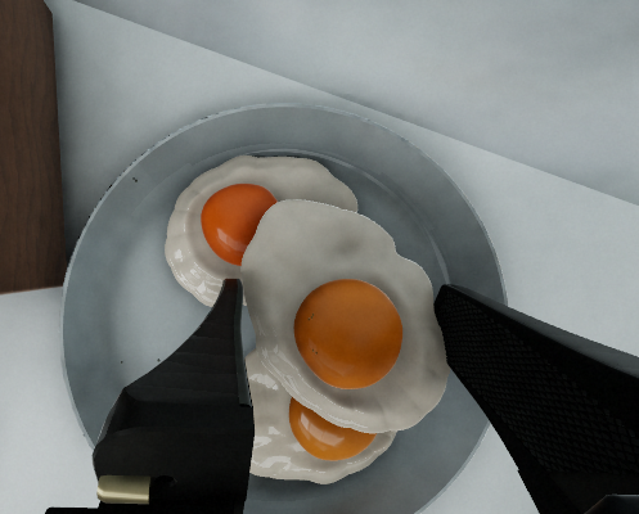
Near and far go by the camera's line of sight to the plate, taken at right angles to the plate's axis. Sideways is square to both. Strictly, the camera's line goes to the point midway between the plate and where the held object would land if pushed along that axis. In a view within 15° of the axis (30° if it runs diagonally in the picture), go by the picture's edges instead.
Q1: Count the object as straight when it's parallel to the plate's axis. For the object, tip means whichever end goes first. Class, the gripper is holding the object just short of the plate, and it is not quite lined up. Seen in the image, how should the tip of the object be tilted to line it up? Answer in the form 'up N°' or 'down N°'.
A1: up 6°

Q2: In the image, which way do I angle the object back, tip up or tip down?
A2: Tip up

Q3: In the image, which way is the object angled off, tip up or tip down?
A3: Tip down

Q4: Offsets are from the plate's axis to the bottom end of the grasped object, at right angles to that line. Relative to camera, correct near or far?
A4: Near

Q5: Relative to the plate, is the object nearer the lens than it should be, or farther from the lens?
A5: Farther

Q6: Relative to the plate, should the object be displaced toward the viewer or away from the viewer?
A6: Toward the viewer

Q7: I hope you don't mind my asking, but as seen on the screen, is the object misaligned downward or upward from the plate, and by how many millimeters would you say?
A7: Upward, 14.9 mm
